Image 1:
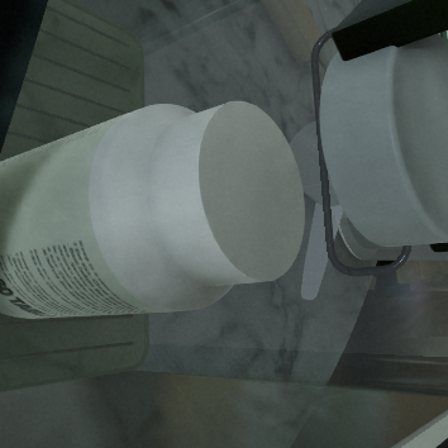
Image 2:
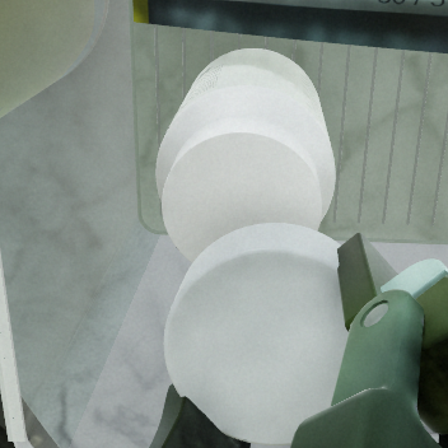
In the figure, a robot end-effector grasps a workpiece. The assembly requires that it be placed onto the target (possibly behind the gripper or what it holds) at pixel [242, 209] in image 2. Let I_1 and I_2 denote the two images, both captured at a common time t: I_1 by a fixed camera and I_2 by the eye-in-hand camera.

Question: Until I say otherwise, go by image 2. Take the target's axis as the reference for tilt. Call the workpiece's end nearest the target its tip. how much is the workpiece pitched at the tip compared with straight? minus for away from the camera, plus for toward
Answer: -6.4°

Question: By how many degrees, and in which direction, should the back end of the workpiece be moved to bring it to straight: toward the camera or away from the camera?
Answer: 6.4°, away from the camera

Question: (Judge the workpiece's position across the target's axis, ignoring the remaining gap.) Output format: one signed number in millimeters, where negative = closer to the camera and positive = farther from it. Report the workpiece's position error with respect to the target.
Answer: 17.5

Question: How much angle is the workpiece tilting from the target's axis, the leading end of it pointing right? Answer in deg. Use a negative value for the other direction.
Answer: 2.5

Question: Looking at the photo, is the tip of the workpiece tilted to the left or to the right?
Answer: To the right.
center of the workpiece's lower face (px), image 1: (377, 145)
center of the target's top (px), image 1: (259, 190)
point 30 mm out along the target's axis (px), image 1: (388, 162)
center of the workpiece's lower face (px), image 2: (276, 318)
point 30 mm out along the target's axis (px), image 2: (235, 267)
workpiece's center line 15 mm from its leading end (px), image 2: (273, 351)
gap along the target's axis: 21.5 mm
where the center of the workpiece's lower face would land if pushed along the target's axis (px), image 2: (276, 272)
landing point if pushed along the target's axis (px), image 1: (296, 164)
